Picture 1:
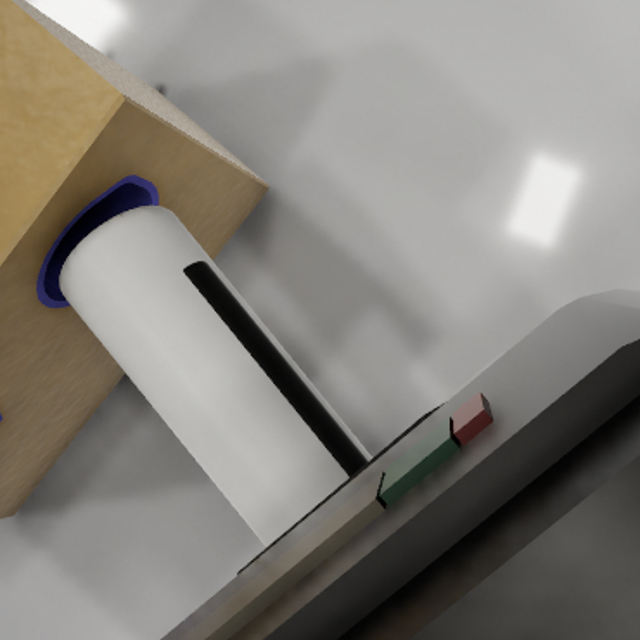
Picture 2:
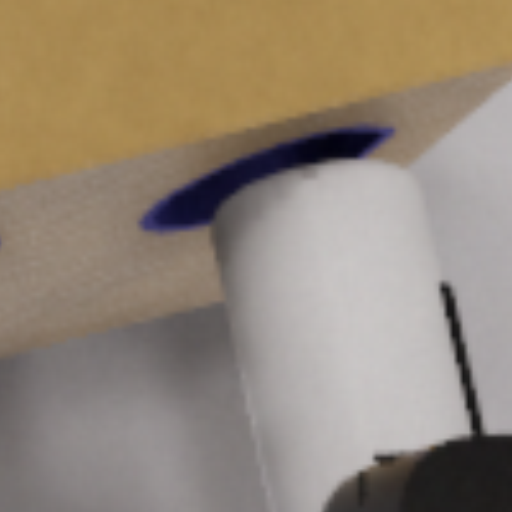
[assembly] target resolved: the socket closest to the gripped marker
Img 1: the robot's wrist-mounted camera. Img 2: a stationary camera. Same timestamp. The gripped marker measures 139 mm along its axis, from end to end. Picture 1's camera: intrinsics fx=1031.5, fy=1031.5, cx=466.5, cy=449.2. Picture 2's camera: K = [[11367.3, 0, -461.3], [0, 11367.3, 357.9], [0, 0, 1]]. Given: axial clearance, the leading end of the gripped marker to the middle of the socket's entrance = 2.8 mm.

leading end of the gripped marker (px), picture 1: (112, 245)
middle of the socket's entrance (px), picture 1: (101, 242)
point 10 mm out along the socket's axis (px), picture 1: (159, 292)
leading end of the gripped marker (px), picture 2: (311, 191)
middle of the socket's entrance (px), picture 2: (267, 177)
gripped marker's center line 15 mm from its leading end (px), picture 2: (350, 368)
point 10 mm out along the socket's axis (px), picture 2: (312, 292)
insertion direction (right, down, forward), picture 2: [-0.34, -0.92, 0.22]
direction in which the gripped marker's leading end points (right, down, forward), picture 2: [-0.18, -0.93, 0.31]
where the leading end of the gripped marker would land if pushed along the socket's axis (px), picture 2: (298, 159)
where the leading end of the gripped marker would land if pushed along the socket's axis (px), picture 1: (95, 230)
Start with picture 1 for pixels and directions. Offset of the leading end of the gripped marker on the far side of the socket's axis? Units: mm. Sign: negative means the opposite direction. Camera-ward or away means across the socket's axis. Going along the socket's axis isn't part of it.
-3.5
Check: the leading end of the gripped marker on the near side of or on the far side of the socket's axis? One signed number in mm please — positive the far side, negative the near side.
-3.5
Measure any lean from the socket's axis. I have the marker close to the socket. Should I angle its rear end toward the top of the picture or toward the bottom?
Top
